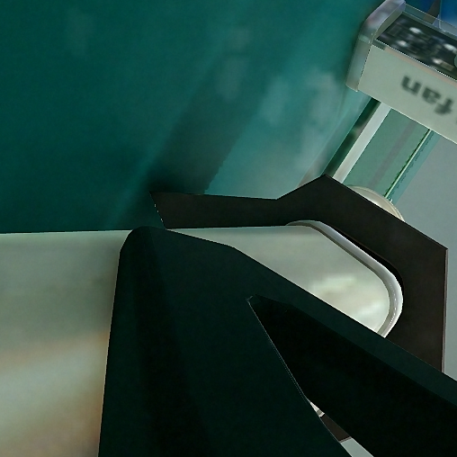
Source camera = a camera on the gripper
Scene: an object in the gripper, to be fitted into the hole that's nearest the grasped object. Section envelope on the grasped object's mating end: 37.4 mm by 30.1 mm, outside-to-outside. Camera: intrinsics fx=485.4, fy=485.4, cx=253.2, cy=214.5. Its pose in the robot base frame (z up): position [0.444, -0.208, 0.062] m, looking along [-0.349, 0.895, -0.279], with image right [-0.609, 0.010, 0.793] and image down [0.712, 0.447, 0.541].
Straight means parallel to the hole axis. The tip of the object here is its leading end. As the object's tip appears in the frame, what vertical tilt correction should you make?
Tip tilted down
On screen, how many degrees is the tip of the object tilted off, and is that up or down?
6°, up
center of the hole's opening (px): (316, 310)
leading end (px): (312, 314)
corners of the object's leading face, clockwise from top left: (305, 206), (420, 291), (320, 425), (226, 333)
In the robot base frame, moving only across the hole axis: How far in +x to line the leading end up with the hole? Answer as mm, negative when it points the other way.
0
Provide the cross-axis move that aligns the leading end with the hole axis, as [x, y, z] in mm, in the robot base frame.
[-0.3, -0.1, -0.3]
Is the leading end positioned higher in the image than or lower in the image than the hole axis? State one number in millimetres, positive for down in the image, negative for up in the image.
0
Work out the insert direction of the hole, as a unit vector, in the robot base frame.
[-0.40, 0.92, 0.00]
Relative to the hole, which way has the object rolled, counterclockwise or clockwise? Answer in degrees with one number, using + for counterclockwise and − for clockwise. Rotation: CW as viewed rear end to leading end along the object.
-2
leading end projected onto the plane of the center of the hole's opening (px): (317, 312)
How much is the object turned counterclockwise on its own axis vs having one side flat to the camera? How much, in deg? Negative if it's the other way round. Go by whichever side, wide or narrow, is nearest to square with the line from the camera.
+30
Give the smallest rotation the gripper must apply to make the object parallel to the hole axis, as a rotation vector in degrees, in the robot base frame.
[-9, -4, -14]
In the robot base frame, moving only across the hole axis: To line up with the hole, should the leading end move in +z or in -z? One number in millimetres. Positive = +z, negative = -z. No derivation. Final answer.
0
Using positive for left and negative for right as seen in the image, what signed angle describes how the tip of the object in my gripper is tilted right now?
-16°
